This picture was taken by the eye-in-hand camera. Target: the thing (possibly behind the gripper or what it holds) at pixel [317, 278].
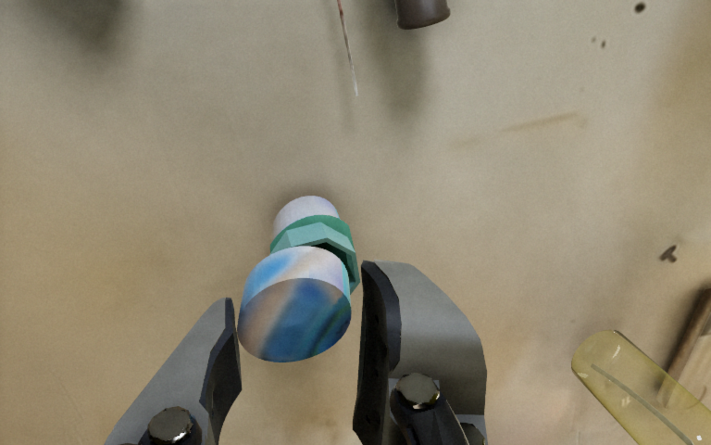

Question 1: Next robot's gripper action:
Swing the grasped part's tail end 9.7° right and 7.9° to the near side, pivoting on its leading end. Move the grasped part 6.9 mm right and 2.0 mm to the far side. Then guide it straight on.
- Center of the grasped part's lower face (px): x=295, y=288
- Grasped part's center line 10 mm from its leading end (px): x=296, y=313
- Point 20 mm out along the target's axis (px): x=330, y=316
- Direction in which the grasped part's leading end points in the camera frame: [-0.11, -0.58, 0.81]
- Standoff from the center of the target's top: 4.6 mm
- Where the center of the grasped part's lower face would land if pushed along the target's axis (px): x=293, y=280
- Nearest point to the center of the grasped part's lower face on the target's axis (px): x=320, y=286
